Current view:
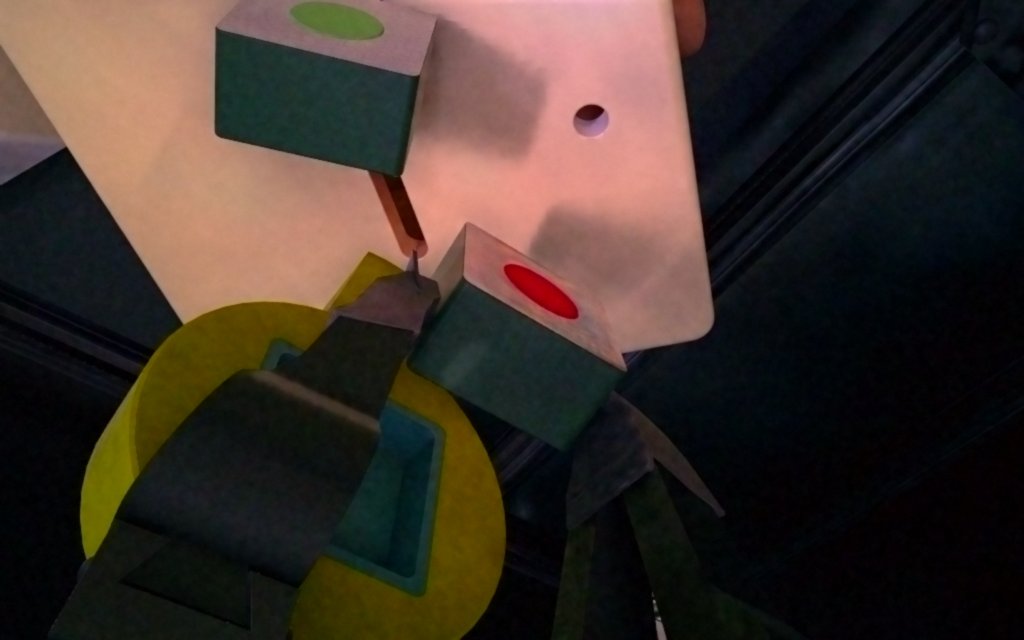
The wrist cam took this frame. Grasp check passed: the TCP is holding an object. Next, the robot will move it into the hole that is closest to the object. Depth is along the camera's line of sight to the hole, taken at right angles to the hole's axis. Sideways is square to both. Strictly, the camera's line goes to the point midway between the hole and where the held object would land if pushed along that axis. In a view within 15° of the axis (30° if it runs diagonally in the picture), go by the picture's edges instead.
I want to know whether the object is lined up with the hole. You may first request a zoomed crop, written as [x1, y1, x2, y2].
[230, 100, 770, 640]
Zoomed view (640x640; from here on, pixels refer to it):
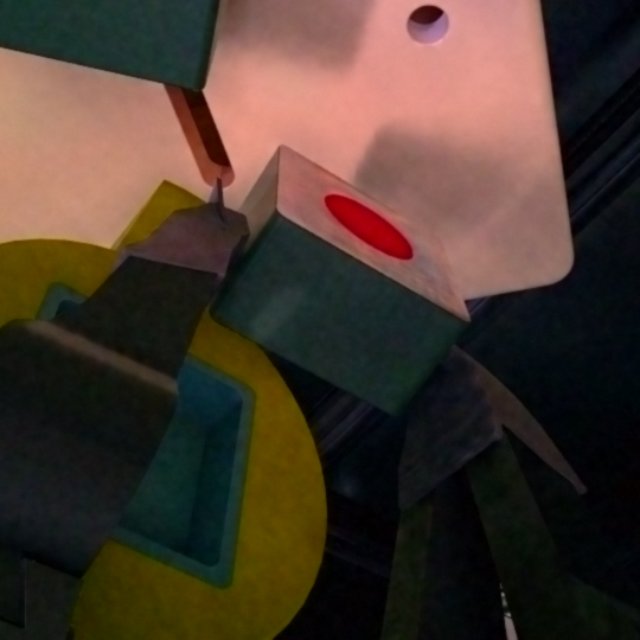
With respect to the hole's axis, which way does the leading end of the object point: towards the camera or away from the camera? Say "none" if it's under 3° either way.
Towards
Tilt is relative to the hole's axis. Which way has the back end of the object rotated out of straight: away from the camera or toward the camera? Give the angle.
Away from the camera, 11°
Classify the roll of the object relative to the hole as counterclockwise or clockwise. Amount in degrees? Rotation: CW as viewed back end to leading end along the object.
5° clockwise
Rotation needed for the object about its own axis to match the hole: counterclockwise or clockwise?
Counterclockwise
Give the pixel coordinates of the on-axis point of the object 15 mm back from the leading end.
[349, 255]
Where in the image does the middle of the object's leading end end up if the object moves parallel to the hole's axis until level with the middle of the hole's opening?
[233, 389]
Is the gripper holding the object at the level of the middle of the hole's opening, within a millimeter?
No
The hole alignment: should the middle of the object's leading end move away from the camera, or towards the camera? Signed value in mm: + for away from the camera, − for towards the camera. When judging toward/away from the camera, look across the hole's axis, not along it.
-25
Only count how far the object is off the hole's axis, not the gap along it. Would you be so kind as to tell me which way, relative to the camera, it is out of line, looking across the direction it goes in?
Away from the camera
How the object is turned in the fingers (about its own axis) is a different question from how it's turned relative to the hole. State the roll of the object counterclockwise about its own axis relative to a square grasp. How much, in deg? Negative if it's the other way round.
-2
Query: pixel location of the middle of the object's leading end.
[304, 320]
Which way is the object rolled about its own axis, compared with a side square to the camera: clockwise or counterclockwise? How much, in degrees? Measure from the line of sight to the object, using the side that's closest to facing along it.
16° counterclockwise
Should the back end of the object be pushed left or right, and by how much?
Right, 10°
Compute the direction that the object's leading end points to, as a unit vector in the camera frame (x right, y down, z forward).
[-0.54, 0.78, 0.32]
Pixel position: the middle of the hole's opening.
[136, 425]
